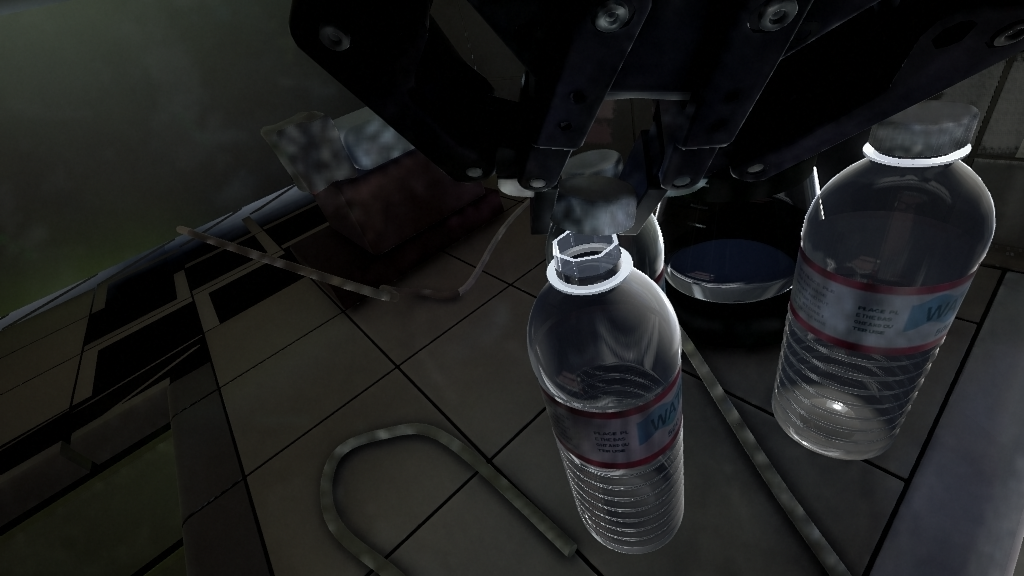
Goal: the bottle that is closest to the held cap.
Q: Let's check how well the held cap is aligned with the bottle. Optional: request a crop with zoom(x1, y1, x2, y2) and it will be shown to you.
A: zoom(530, 160, 690, 320)
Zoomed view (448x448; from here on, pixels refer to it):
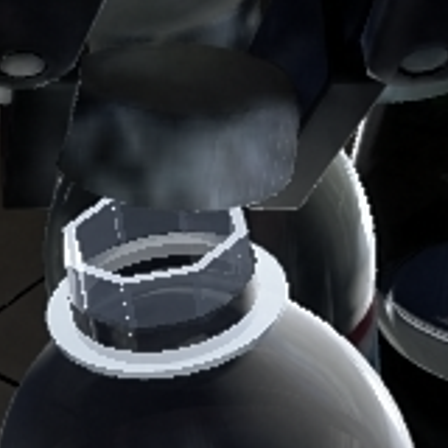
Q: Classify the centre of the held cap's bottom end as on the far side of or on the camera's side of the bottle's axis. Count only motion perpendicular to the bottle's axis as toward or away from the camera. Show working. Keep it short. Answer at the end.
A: Bottom at (171, 162), bottle at (151, 229)
Gap along the axis ≈ 7.1 mm
Pushed straight on, it lands at (178, 210)
Its miss has a component of 13.9 px away from the camera
Scale that way ≈ 3.97 px/mm
Offset = 13.9 / 3.97 = 3.5 mm
Answer: Far side
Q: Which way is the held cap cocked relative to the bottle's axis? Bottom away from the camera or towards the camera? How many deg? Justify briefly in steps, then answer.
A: If it were straight, the held cap would be seen about 62° from end-on
It's seen about 67° from end-on
Its top leans 67 - 62 = 5° away from the camera, so its bottom points towards the camera
Answer: Towards, 5°
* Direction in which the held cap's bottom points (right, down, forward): [0.00, 0.84, 0.54]
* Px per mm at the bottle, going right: 7.9
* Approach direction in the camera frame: [0.24, 0.78, 0.57]
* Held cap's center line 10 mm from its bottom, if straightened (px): (160, 90)
